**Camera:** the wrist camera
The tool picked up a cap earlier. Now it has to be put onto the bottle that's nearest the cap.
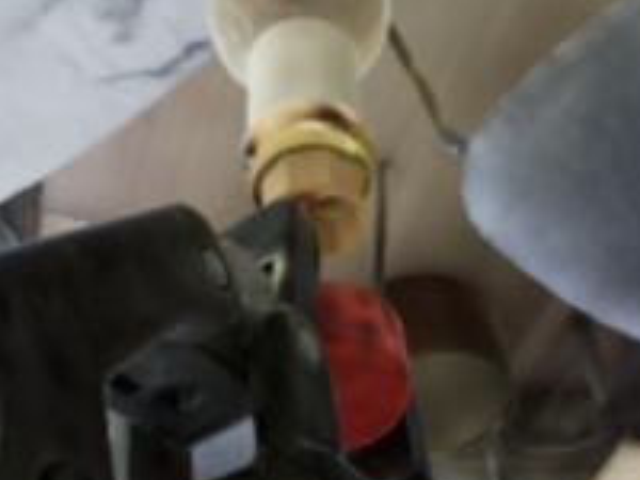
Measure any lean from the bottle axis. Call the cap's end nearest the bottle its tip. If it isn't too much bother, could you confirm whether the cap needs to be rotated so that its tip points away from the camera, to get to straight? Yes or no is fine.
No
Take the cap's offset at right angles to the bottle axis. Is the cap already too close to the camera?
No
